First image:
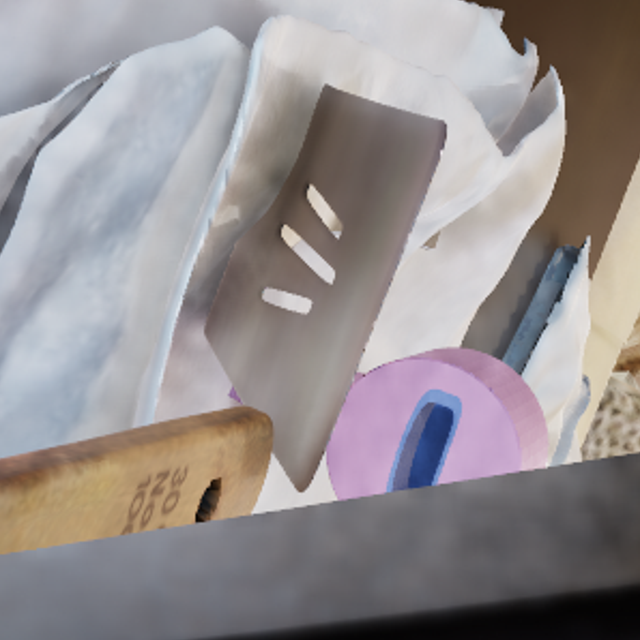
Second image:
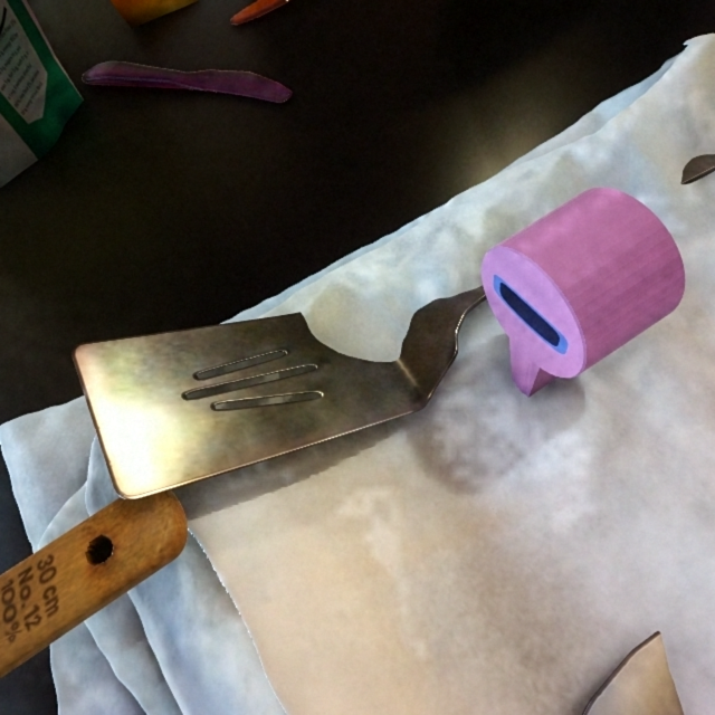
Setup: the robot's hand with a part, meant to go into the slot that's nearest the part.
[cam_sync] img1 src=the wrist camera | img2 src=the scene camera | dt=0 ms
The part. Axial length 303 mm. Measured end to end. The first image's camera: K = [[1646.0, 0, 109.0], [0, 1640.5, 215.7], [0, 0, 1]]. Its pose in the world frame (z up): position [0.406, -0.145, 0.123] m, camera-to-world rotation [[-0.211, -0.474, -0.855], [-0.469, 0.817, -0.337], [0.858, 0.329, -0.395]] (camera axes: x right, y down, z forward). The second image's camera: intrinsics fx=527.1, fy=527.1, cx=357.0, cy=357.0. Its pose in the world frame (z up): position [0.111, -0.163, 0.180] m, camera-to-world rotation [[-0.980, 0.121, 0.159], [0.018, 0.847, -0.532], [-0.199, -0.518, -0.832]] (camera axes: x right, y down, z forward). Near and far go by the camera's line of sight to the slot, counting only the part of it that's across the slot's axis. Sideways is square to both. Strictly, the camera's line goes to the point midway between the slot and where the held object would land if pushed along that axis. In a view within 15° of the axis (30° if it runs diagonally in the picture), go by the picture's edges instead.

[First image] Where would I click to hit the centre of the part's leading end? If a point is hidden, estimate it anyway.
(243, 475)
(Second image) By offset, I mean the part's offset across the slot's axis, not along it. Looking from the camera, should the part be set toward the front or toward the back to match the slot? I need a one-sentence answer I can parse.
It should be set toward the front.
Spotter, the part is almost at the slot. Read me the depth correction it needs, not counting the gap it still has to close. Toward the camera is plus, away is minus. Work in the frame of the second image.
+8 mm
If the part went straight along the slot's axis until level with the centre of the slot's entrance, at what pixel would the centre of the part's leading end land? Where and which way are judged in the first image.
(418, 404)
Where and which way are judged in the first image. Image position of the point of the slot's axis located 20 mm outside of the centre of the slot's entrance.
(394, 470)
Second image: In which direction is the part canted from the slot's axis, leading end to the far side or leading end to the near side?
Near side
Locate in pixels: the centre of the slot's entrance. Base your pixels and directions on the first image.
(420, 456)
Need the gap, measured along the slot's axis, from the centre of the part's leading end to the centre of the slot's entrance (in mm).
103 mm
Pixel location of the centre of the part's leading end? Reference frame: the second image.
(177, 507)
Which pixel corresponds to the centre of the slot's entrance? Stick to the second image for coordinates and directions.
(527, 314)
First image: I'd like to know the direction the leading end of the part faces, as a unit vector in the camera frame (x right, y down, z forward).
[0.44, 0.01, 0.90]
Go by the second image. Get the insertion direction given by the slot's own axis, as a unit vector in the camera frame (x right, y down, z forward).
[0.84, -0.53, 0.13]
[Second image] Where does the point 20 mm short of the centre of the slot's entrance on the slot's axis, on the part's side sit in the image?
(465, 354)
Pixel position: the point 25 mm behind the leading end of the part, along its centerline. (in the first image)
(172, 500)
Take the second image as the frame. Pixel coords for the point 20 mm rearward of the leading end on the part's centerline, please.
(108, 553)
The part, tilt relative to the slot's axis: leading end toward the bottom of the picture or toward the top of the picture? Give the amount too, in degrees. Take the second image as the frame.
Up, 1°
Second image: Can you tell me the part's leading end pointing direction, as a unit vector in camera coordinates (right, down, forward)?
[0.83, -0.54, 0.10]
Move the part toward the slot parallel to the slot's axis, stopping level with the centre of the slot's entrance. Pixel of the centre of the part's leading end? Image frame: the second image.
(503, 300)
